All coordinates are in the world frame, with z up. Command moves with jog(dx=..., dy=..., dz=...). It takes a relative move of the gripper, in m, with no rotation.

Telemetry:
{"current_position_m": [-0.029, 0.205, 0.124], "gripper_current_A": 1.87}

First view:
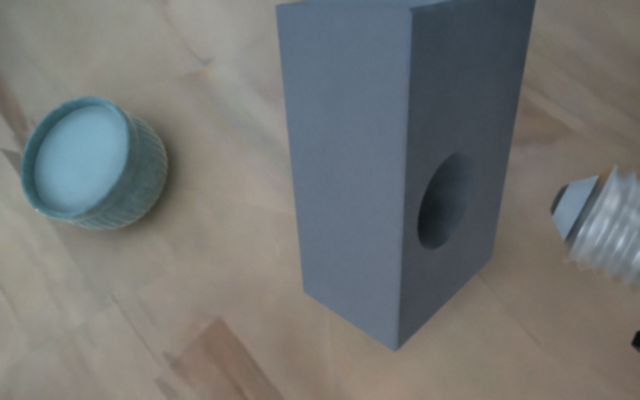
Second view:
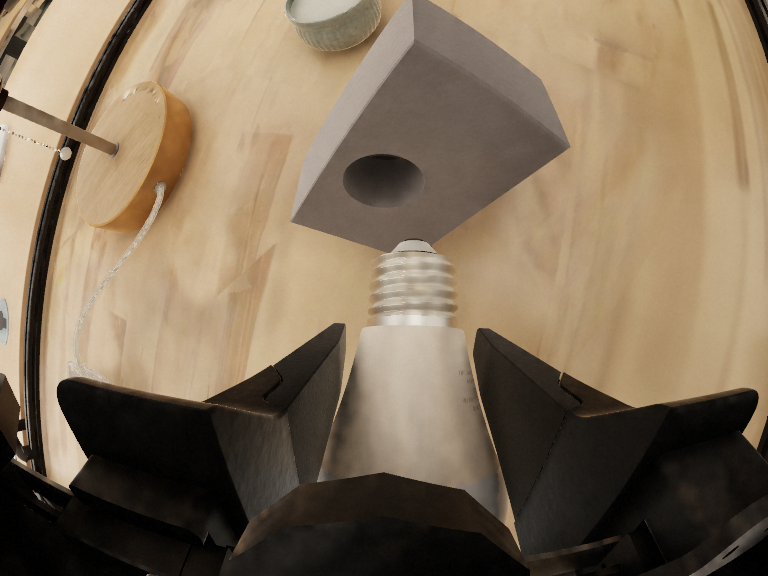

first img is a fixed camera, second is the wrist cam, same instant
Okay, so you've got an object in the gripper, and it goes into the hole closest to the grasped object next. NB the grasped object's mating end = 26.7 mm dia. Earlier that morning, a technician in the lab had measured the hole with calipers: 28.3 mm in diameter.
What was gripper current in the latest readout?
1.87 A
